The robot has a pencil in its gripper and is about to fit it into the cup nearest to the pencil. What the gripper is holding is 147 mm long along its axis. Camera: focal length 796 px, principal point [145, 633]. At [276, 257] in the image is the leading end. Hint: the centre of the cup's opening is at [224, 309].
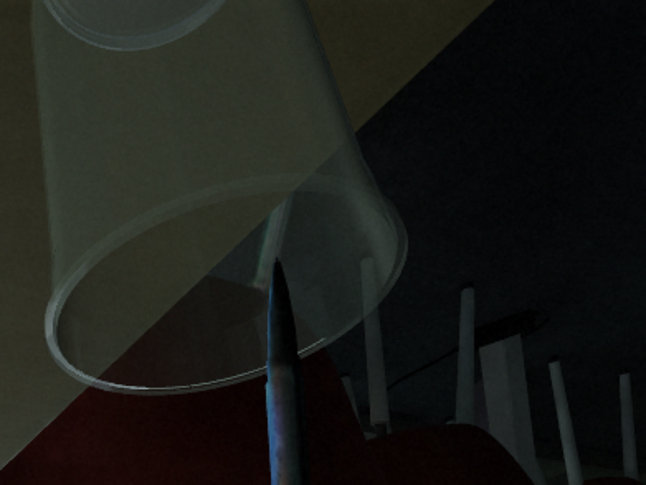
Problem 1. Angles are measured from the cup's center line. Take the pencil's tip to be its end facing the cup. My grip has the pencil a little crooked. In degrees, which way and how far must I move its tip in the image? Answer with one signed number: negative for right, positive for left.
10°

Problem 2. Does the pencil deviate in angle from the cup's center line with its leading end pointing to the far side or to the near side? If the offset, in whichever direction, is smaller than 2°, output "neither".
neither

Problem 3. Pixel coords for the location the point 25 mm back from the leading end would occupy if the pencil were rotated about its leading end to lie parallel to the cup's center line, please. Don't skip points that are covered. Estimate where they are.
[301, 354]

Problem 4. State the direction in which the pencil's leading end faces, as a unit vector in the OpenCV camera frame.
[-0.04, -0.99, 0.11]

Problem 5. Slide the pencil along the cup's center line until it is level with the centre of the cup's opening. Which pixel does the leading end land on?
[274, 248]

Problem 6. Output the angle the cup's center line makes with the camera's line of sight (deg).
61

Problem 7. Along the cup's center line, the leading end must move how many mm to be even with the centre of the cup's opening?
2.4 mm

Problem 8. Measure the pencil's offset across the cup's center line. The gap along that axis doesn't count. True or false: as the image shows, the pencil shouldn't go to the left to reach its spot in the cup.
False

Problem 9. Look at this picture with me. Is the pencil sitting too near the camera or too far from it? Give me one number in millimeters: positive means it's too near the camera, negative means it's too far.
+19.5 mm

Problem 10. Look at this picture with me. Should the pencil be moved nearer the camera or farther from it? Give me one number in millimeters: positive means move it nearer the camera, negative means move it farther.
-19.5 mm
